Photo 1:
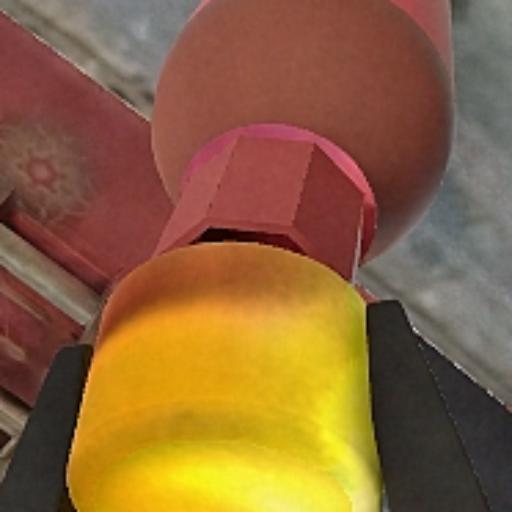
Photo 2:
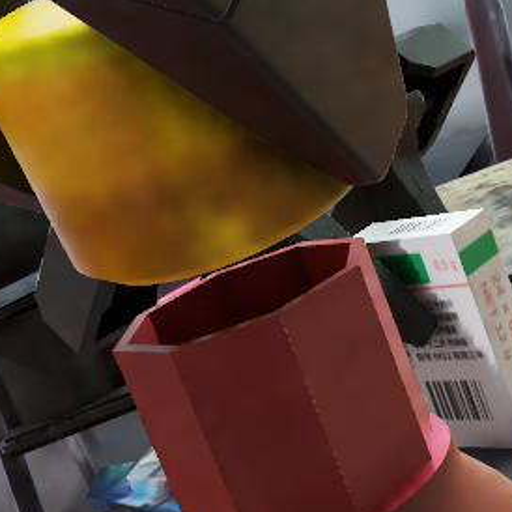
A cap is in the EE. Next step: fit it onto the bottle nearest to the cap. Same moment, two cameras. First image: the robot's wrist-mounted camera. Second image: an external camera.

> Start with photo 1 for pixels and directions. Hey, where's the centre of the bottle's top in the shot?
(248, 305)
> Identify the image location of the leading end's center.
(239, 333)
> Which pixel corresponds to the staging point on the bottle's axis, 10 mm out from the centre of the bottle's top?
(233, 353)
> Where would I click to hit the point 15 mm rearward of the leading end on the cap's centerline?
(230, 430)
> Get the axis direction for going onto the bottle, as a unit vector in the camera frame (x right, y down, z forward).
[0.22, -0.62, 0.75]
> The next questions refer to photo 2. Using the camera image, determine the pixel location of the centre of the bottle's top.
(243, 291)
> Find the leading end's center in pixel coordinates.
(234, 205)
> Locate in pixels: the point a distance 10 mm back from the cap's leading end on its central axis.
(196, 124)
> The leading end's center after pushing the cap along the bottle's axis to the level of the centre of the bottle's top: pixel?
(264, 280)
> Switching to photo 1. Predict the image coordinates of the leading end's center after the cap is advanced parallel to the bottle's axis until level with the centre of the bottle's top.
(252, 291)
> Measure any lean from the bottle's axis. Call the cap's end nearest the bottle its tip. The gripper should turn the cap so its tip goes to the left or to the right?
So the tip goes to the right.
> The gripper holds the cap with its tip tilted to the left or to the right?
The tip is tilted to the left.
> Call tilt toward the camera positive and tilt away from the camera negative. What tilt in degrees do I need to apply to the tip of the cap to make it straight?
-6°
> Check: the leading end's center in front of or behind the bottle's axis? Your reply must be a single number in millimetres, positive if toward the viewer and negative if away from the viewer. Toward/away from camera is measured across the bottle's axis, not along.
2.6
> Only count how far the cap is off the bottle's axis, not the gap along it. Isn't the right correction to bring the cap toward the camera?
No
